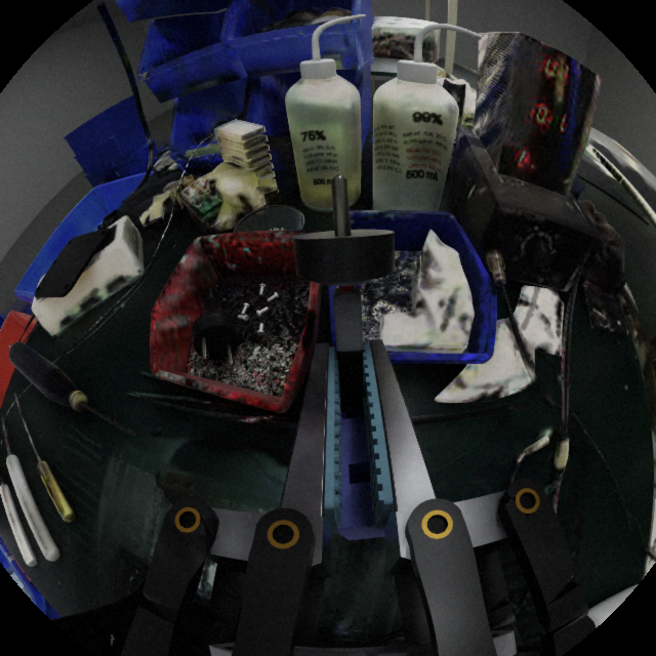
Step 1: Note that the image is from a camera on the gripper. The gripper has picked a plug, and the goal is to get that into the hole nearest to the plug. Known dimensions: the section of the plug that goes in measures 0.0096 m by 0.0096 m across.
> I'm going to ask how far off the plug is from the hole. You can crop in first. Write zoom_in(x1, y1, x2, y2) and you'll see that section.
zoom_in(260, 320, 410, 470)
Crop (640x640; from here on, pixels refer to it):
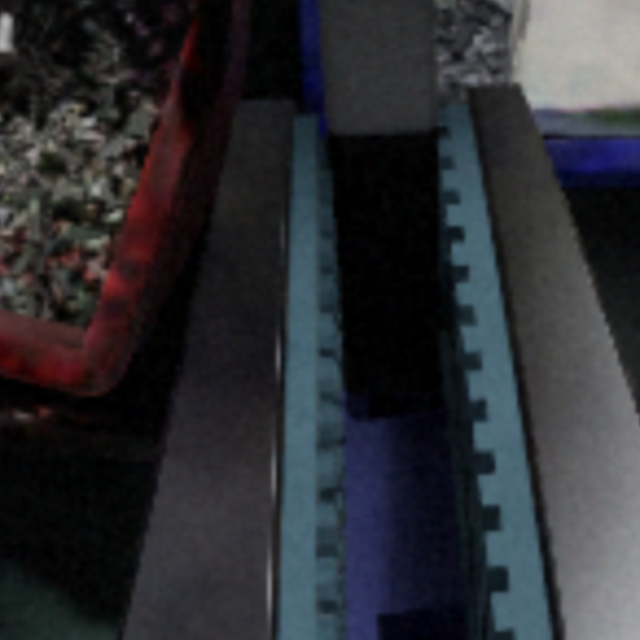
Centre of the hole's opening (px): x=400, y=368
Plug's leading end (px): x=393, y=367
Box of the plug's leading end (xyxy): [341, 335, 444, 401]
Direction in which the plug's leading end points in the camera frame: [0.08, 0.91, 0.40]
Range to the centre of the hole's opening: 12.0 cm
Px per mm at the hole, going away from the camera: 8.0
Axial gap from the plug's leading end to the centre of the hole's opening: 3.5 mm
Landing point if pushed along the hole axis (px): x=399, y=387
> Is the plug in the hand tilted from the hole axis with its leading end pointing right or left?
Left
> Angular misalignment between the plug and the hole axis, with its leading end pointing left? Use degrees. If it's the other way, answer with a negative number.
+12
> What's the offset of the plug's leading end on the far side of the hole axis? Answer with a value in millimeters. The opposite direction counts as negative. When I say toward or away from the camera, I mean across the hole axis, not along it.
-2.1
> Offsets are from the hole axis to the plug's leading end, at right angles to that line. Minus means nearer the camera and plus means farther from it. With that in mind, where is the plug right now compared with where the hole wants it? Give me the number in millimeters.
-2.1 mm
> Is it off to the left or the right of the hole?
left
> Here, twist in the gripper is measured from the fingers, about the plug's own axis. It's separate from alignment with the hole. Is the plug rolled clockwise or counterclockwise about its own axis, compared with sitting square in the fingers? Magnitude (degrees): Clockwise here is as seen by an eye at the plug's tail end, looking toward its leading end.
Clockwise, 2°
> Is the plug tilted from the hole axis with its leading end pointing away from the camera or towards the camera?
Towards
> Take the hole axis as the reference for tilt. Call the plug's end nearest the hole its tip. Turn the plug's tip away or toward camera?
away
